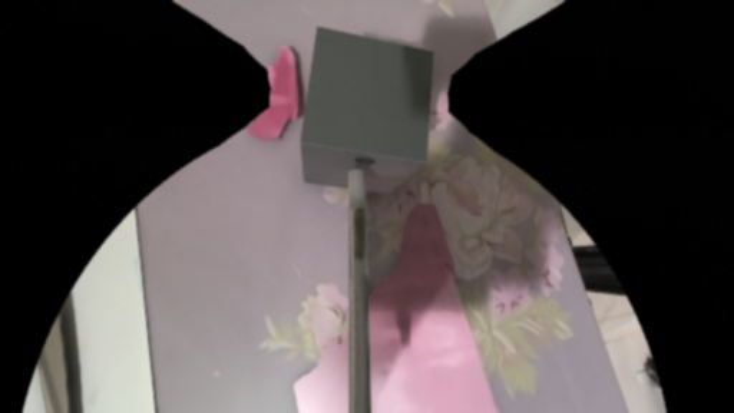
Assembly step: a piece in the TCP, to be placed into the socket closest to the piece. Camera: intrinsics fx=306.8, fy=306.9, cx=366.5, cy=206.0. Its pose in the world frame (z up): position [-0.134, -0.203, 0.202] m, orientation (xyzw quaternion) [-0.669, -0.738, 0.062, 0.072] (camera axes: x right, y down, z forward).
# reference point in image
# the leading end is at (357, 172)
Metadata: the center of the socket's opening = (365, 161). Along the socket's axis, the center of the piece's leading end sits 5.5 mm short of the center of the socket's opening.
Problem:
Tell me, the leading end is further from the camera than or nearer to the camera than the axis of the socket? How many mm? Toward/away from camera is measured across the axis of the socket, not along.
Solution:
further, 2 mm
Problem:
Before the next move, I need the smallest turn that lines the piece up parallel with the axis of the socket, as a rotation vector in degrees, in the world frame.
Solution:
[0, 11, -7]
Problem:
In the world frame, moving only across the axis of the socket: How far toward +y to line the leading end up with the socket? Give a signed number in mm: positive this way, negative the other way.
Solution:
+3
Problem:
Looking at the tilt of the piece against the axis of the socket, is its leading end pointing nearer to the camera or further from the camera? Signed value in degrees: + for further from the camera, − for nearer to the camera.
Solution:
+12
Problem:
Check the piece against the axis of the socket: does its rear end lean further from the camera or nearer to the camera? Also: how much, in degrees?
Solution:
nearer, 12 degrees
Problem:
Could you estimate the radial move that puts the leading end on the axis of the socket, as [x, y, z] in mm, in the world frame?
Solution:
[0.0, 3.3, 2.0]
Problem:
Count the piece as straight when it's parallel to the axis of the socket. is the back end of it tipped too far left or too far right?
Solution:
right
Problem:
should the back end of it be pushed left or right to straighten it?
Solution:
left
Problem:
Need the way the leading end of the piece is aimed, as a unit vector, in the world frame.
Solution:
[-0.97, -0.11, -0.20]
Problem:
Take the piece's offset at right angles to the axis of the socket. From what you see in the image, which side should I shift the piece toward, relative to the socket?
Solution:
The right
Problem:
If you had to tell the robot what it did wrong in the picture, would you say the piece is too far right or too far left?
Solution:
I'd say it's too far left.
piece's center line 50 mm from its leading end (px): (358, 278)
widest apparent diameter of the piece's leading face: 17 px
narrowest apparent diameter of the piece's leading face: 8 px
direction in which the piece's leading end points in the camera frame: [-0.02, -0.93, 0.38]
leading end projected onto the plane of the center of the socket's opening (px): (358, 161)
